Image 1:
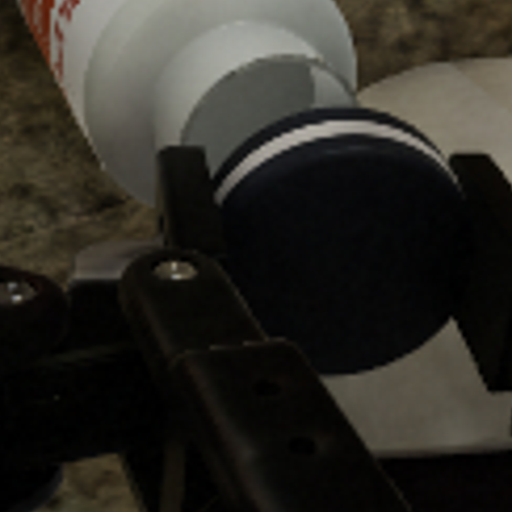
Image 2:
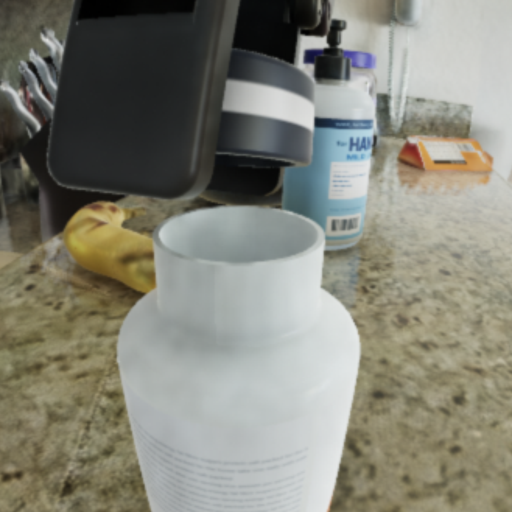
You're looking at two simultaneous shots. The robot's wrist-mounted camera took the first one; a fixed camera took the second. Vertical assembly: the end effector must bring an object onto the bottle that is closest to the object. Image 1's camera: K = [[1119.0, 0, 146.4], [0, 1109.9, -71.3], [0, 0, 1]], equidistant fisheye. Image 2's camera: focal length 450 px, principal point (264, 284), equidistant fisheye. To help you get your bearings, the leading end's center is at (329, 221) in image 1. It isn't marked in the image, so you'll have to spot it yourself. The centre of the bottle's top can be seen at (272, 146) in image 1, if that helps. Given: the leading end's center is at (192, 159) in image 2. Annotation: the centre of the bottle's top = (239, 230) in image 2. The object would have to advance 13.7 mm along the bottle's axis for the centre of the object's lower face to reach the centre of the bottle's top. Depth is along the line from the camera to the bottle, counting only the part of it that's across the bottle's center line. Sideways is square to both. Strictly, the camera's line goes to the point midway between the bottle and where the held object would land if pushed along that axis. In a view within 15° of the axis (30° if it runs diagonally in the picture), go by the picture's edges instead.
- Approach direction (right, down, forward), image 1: [-0.27, -0.25, 0.93]
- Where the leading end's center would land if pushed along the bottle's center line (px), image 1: (295, 182)

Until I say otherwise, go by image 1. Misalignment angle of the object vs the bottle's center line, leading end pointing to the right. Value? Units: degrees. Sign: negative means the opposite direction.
12

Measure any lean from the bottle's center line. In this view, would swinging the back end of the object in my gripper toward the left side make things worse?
Yes
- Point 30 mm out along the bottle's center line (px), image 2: (241, 63)

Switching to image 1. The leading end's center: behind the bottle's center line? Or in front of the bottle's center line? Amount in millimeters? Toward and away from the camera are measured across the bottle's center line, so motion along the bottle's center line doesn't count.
Behind, 8.2 mm

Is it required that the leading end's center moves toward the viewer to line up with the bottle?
Yes
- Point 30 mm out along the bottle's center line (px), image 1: (353, 237)
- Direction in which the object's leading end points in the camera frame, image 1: [-0.01, -0.27, 0.96]
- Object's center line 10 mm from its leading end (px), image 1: (340, 256)
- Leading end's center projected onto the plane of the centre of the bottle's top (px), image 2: (194, 234)
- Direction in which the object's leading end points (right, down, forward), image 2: [-0.06, 0.98, 0.21]

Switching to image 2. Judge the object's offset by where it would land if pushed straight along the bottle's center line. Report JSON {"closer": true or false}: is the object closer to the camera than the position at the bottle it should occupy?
{"closer": true}

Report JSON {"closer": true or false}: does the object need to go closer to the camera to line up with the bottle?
{"closer": false}

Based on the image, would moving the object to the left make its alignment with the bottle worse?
Yes

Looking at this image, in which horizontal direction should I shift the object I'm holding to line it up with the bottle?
To the right.
